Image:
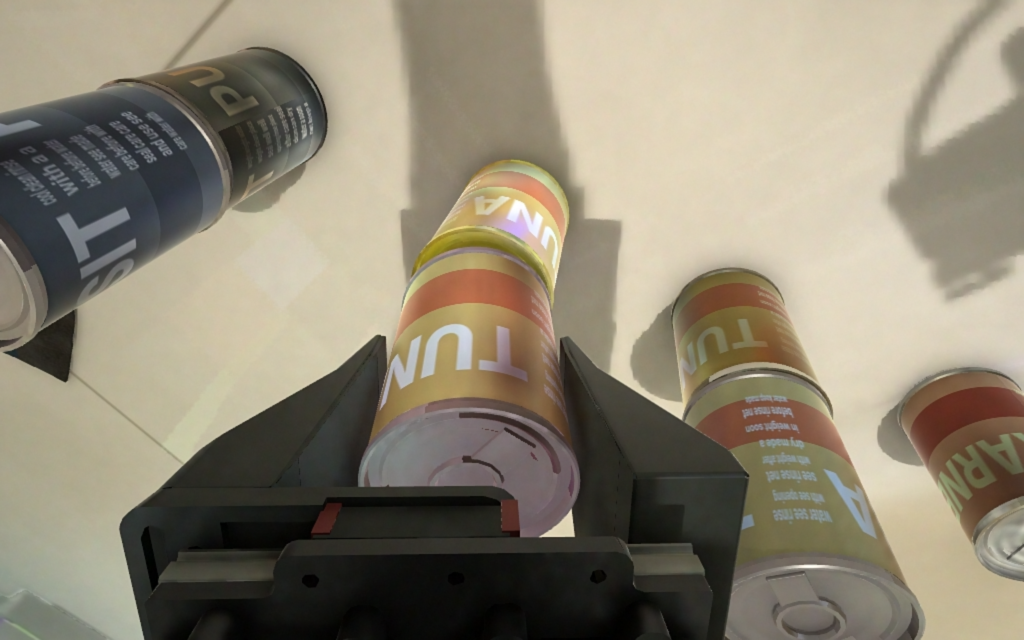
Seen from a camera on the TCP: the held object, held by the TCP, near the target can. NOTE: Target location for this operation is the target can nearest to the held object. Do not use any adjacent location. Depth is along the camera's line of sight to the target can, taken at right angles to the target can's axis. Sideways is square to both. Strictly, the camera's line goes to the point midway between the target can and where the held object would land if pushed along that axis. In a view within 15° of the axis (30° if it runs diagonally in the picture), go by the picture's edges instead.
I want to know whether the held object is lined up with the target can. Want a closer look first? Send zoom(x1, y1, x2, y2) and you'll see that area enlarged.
zoom(250, 120, 670, 540)
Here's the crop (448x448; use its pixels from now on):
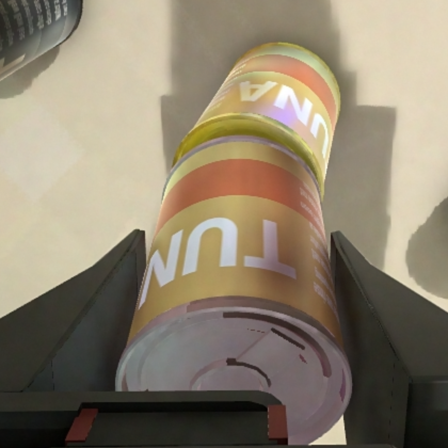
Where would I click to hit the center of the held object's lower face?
[242, 205]
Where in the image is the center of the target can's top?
[246, 187]
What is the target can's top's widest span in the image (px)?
155 px
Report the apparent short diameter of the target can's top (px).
129 px
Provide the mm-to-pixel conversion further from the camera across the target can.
2.4
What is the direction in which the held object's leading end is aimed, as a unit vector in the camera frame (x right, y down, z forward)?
[-0.03, -0.57, 0.82]
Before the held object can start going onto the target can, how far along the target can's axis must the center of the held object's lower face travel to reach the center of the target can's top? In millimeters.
6.4 mm
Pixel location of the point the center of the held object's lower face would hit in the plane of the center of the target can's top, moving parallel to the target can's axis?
[246, 195]
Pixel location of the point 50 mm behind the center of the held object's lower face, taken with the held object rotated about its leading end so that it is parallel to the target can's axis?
[200, 303]
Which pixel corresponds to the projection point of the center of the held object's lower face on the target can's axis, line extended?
[241, 197]
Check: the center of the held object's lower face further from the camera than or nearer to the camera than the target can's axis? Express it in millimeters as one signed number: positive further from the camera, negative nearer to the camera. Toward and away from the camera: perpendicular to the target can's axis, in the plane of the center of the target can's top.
3.0
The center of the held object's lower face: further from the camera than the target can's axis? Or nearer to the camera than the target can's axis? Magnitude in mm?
further, 3.0 mm
